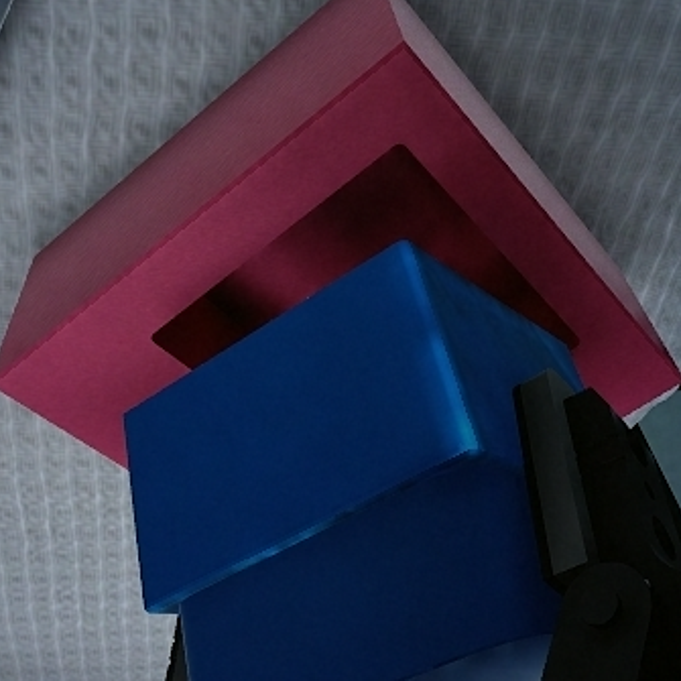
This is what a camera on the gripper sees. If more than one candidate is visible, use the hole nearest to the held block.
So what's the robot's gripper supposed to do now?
Swing the held block's back end 6° to the left and 22° toward the viewer, pivoting on its leading end. Shift the held block 4.0 mm to the right and 7.1 mm away from the viewer. Then slide it straight in.
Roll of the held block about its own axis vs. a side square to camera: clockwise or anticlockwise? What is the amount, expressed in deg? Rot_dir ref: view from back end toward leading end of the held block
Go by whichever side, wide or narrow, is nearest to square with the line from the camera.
Anticlockwise, 30°
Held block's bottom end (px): (360, 378)
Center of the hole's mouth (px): (374, 340)
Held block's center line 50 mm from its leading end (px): (432, 641)
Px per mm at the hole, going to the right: 4.6
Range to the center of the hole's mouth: 19.0 cm
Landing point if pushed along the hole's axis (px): (352, 318)
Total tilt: 23°
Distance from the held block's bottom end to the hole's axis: 8.1 mm
